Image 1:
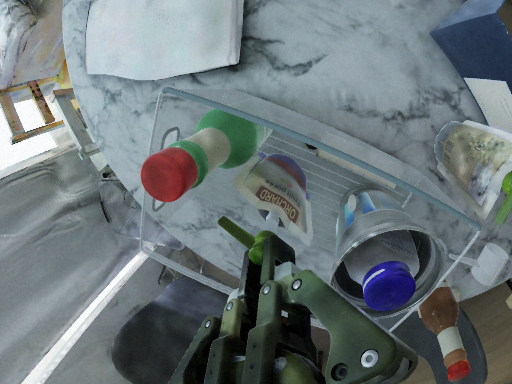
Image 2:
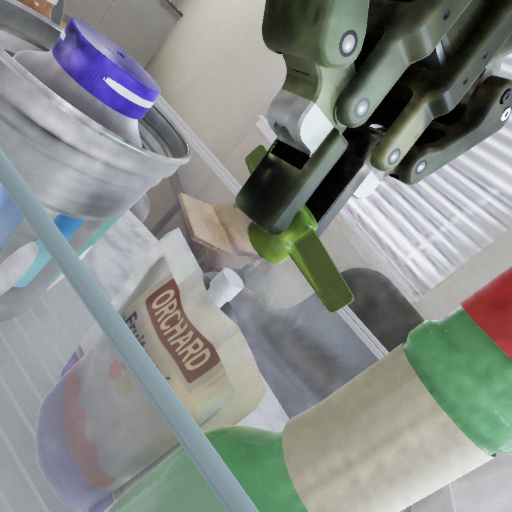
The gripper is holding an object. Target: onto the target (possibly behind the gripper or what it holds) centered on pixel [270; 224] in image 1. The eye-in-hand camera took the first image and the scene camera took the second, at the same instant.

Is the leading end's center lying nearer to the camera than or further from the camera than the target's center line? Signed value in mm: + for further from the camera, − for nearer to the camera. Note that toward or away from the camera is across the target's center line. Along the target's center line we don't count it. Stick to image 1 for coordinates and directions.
3.5
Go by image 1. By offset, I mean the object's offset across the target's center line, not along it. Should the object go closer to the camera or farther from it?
Closer
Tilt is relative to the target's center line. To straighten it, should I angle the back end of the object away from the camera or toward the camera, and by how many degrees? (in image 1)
Away from the camera, 4.3 degrees
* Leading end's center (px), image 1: (268, 241)
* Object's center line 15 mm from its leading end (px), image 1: (261, 252)
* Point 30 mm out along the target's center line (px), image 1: (262, 250)
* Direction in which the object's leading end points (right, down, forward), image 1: [0.33, -0.29, 0.90]
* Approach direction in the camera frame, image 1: [0.22, -0.40, 0.89]
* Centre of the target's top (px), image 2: (233, 278)
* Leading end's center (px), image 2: (260, 246)
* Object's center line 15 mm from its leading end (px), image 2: (293, 221)
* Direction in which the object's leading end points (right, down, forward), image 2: [-0.74, 0.55, 0.39]
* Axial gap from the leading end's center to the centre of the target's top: 14.3 mm
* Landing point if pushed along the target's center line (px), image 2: (234, 272)
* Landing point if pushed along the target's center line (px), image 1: (272, 229)
